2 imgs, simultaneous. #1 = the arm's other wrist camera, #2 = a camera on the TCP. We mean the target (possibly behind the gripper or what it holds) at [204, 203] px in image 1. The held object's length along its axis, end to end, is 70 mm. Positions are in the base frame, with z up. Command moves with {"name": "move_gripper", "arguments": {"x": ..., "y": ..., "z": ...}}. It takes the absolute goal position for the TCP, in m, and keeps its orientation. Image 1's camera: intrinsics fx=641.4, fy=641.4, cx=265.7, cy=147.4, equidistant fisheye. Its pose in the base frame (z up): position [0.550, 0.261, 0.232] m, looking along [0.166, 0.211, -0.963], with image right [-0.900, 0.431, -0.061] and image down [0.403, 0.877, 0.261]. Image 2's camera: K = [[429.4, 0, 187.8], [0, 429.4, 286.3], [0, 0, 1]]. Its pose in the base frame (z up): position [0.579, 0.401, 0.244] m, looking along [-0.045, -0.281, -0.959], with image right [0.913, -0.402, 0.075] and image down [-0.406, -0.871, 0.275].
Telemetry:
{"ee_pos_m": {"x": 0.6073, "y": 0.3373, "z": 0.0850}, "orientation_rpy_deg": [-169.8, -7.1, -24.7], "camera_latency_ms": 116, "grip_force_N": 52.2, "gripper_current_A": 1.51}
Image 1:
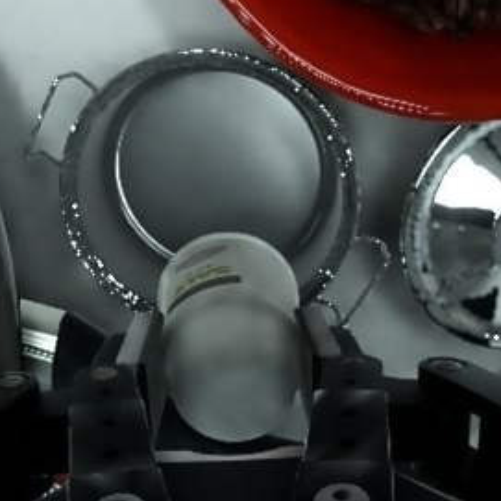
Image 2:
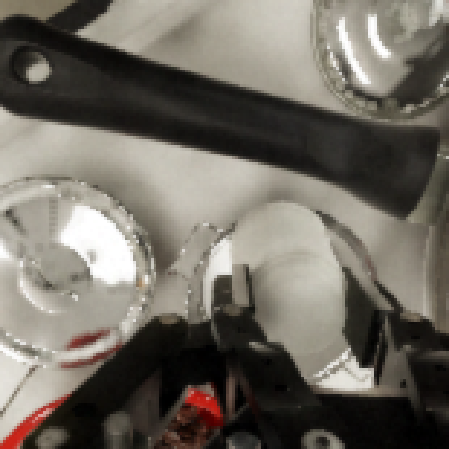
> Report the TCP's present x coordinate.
0.6073 m
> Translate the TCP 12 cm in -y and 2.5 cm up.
{"name": "move_gripper", "arguments": {"x": 0.6073, "y": 0.2173, "z": 0.1100}}
